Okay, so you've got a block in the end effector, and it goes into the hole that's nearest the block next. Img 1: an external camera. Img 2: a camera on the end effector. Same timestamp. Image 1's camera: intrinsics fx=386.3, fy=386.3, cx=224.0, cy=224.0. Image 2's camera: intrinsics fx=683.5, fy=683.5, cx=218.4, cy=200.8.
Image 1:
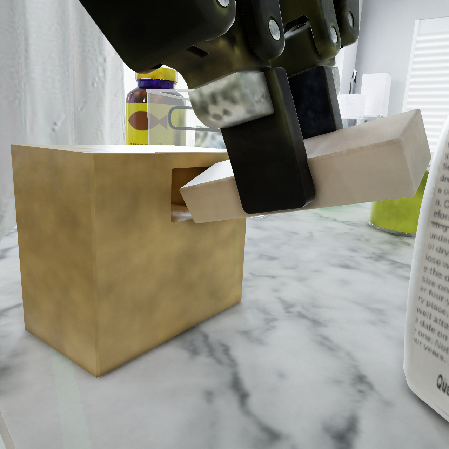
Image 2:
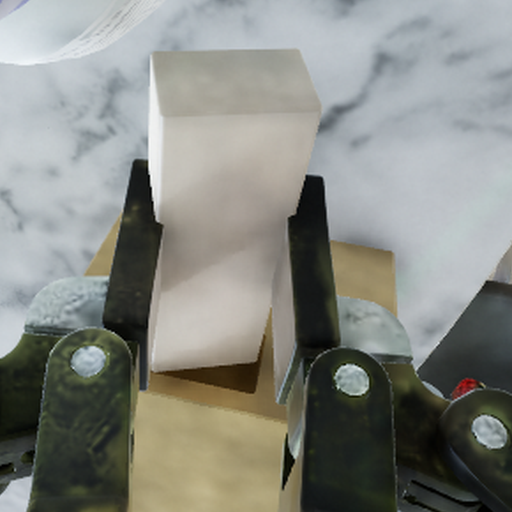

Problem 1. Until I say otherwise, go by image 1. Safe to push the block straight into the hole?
No. Tilt the block's back end 15° toward the bottom of the picture and 6° further from the camera, pivoting on its leading end. Roll it 21° clockwise, as seen from its back end. Then guide it straight in.
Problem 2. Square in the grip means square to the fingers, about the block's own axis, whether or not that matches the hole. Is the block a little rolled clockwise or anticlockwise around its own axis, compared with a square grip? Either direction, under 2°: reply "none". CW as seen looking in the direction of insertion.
Anticlockwise
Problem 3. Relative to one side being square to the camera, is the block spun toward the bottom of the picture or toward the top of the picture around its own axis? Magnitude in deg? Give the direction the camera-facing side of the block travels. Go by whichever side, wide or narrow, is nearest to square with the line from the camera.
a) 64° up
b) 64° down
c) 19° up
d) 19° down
d
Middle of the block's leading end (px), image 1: (205, 192)
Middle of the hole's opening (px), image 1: (197, 192)
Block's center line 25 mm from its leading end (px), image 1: (256, 182)
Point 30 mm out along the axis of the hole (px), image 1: (262, 203)
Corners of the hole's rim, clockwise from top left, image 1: (171, 168), (222, 165), (219, 212), (170, 223)
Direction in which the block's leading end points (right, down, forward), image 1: [-0.75, 0.09, 0.66]
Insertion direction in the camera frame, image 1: [-0.79, -0.17, 0.58]
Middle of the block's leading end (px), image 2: (200, 340)
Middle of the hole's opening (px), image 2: (200, 350)
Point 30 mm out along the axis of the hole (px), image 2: (211, 248)
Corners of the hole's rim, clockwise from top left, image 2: (151, 311), (266, 334), (255, 394), (127, 367)
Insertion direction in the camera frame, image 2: [-0.10, 0.85, 0.52]
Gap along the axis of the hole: 3.6 mm
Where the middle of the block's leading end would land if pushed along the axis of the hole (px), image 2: (199, 351)
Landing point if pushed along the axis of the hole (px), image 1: (198, 191)
